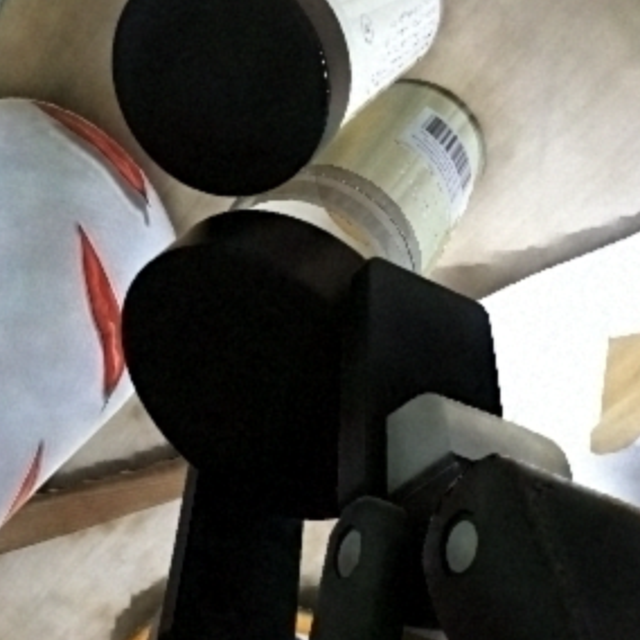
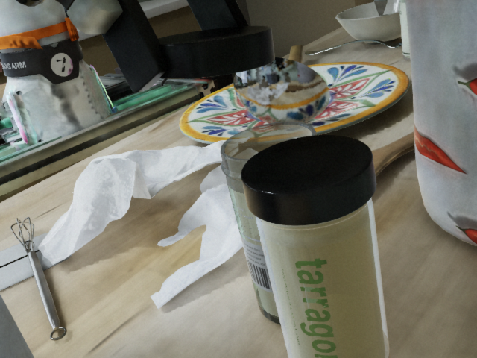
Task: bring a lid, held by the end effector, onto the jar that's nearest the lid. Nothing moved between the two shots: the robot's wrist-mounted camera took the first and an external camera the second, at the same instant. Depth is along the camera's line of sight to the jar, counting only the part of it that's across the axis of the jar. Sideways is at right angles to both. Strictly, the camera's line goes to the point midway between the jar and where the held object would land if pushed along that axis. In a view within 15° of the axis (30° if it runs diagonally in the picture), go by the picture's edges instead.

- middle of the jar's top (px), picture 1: [298, 288]
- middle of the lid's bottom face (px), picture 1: [285, 347]
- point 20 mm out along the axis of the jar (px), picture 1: [261, 332]
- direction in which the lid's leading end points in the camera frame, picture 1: [0.51, -0.42, 0.75]
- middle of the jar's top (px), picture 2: [267, 139]
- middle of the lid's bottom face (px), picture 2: [213, 65]
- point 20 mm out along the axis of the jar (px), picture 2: [259, 99]
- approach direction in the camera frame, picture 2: [0.22, 0.88, 0.42]
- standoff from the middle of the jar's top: 42.4 mm
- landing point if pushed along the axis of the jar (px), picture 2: [235, 156]
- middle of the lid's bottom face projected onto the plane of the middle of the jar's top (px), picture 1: [363, 244]
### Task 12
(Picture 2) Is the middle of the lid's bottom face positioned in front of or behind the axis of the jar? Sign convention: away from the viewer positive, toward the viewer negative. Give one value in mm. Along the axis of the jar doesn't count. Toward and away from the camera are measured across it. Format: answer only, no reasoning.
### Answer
-12.1
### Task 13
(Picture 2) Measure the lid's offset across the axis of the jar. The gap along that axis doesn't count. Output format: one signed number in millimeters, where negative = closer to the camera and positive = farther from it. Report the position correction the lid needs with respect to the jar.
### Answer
12.1
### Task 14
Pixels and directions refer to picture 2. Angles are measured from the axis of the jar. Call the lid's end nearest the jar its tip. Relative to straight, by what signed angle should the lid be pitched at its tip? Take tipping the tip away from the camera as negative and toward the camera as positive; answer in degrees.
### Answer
-3°
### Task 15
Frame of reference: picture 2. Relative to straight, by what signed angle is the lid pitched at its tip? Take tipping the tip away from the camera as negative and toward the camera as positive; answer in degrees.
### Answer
+3°
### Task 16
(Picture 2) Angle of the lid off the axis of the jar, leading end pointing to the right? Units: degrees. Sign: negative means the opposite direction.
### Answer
-6
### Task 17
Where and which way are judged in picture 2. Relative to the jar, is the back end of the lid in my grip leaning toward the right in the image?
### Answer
Yes
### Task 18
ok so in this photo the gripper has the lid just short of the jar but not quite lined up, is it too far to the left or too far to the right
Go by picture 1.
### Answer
too far to the right
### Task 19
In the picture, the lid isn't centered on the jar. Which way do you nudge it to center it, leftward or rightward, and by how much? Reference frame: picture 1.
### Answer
Leftward, 5.2 mm
